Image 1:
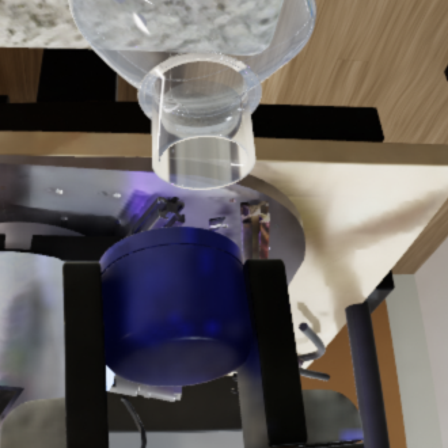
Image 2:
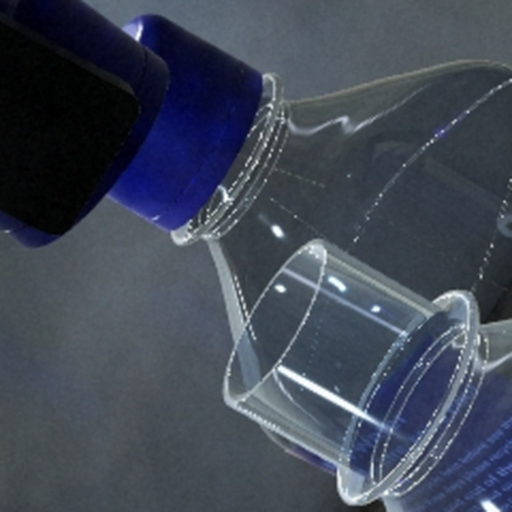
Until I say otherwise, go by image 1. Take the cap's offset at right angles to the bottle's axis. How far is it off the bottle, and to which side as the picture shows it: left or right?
8.3 mm to the left
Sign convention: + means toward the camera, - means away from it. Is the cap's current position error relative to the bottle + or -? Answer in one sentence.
The error is +.
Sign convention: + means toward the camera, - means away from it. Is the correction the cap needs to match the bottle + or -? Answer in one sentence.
The correction is -.
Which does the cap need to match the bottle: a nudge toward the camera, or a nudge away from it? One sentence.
It needs a nudge away from the camera.
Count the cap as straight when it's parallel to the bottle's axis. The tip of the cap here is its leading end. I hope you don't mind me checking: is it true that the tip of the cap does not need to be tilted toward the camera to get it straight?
No
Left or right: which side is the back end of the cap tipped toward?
Right
